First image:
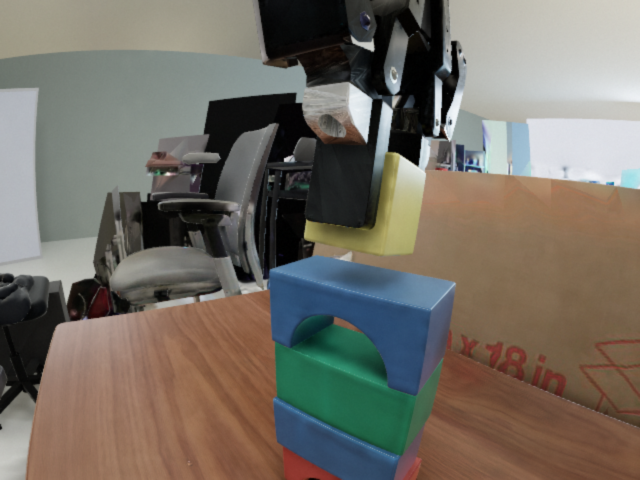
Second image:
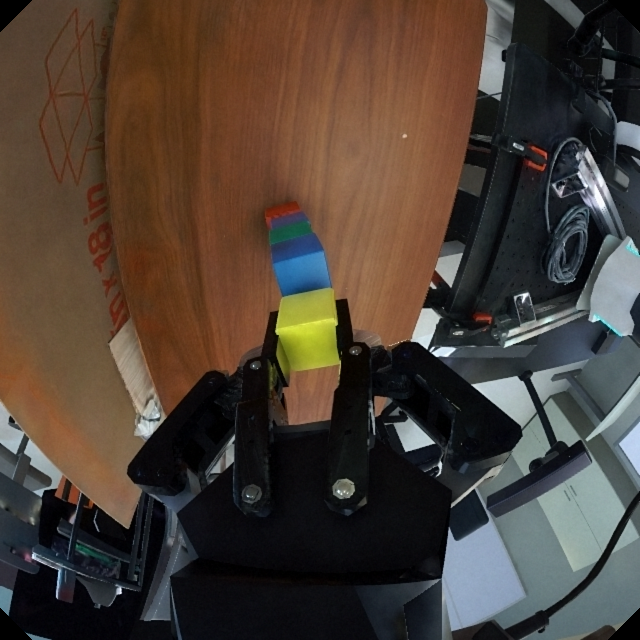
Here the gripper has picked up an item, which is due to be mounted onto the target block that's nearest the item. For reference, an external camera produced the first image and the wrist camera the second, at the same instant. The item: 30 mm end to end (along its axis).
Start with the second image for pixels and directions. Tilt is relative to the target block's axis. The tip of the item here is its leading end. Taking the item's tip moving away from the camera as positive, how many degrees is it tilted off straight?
3°

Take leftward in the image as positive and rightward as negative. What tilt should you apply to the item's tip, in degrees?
10°

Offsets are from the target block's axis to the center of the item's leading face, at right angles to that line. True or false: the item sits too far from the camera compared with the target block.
True

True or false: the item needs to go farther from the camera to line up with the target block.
False

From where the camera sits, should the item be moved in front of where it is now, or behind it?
in front
